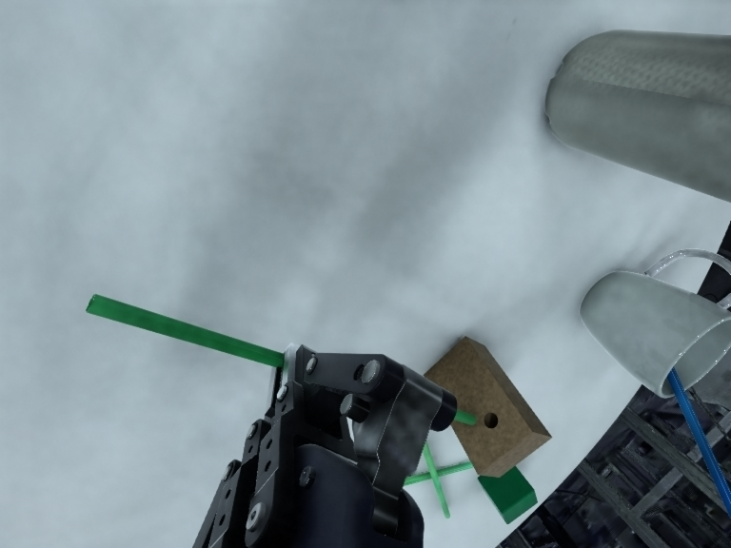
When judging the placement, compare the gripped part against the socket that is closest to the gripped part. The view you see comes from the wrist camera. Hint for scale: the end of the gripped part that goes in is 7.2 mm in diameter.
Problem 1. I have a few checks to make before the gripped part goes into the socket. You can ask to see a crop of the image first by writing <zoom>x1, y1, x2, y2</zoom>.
<zoom>440, 350, 540, 450</zoom>
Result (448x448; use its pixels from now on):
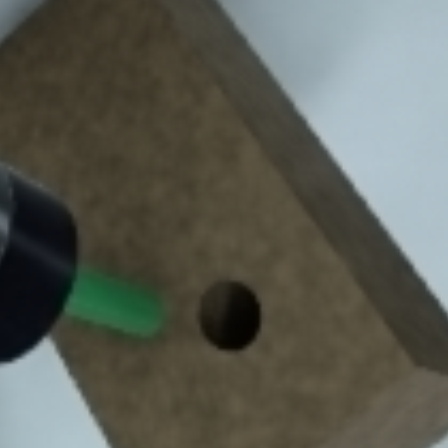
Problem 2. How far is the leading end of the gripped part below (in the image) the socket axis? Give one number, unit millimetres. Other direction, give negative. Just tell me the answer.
3.2
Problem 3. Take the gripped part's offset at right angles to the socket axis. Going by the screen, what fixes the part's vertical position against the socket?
Bring it higher
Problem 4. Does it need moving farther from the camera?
No.
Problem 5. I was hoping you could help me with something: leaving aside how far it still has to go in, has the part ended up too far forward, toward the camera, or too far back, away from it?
back
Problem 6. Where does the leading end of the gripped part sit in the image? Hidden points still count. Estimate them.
[144, 312]
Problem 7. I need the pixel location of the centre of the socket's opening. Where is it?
[229, 315]
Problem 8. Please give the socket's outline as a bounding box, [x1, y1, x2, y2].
[197, 279, 261, 352]
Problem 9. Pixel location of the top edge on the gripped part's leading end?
[148, 289]
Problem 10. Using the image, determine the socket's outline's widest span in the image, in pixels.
73 px
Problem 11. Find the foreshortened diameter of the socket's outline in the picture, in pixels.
63 px
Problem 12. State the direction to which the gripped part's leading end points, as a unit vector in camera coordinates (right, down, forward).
[0.70, 0.38, 0.60]
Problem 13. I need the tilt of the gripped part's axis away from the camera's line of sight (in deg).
32 deg
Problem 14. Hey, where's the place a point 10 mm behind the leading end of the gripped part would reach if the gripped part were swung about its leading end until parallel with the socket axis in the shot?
[111, 303]
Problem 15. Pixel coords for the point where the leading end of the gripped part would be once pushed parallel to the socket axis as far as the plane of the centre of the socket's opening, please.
[175, 320]
